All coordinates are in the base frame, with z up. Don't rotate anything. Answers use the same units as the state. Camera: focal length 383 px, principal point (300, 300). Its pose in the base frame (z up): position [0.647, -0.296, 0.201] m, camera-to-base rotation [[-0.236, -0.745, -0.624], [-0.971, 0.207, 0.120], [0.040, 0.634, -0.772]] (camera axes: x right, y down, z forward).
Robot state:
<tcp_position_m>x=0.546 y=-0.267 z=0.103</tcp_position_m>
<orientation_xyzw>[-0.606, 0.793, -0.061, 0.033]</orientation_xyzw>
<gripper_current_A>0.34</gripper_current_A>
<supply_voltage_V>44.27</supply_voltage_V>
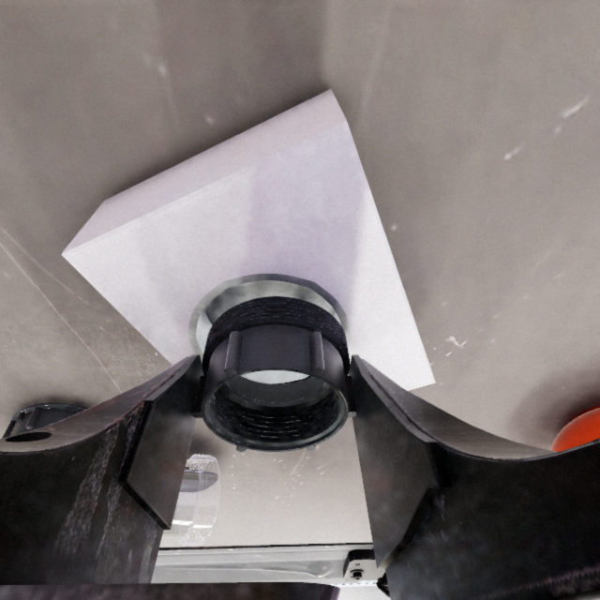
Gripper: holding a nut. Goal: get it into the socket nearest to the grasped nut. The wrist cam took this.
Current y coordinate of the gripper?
-0.267

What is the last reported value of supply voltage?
44.27 V

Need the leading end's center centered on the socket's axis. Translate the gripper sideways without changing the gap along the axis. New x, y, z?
x=0.551 y=-0.265 z=0.103
